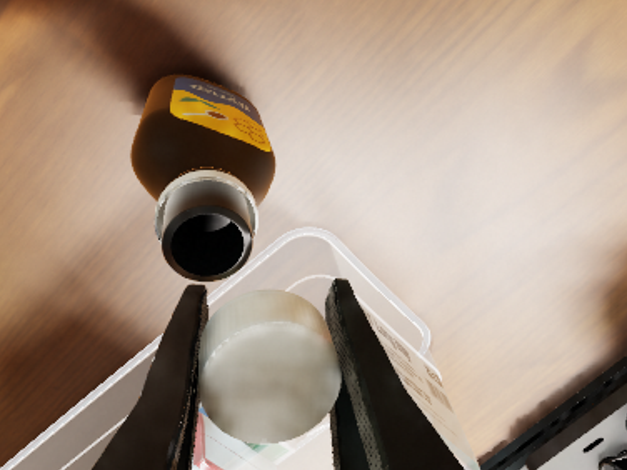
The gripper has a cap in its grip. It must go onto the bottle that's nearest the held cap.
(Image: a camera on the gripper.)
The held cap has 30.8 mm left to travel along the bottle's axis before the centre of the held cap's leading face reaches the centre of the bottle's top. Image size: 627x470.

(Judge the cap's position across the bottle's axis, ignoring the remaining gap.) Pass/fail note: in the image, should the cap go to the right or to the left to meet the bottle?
To the left

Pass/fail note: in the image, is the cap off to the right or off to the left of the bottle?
Off to the right

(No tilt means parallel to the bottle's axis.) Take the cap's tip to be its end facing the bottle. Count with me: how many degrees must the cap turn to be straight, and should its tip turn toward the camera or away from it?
11 degrees, toward the camera.

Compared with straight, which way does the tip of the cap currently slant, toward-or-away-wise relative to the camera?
Away from the camera

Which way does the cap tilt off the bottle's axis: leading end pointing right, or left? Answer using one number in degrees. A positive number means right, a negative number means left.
0

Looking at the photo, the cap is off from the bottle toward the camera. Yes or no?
No

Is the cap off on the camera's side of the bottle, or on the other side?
the other side
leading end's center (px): x=265, y=349
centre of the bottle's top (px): x=207, y=246
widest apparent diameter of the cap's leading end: 133 px
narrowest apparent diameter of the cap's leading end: 116 px
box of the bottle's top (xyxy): [161, 206, 253, 283]
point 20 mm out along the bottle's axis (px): x=209, y=290
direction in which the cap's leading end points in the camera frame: [-0.13, -0.26, 0.96]
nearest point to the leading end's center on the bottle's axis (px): x=210, y=320
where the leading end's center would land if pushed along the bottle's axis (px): x=253, y=272
